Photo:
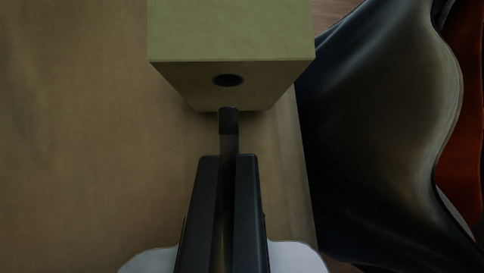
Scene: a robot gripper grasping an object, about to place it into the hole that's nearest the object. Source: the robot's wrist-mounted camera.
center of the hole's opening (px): [228, 80]
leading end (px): [227, 107]
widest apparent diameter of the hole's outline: 29 px
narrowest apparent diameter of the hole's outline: 12 px
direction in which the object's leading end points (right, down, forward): [-0.03, -1.00, -0.05]
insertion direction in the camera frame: [-0.04, -1.00, 0.08]
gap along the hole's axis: 9.0 mm
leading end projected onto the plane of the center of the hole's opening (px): [227, 84]
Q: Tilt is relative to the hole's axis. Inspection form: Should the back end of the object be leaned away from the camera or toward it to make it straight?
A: The back end should be leaned 7.9° toward the camera.
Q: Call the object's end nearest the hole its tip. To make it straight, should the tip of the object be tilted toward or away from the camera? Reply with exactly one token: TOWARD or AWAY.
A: AWAY
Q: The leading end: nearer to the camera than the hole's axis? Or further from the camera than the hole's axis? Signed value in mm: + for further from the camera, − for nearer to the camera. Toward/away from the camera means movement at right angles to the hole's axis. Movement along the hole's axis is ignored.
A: 3.2
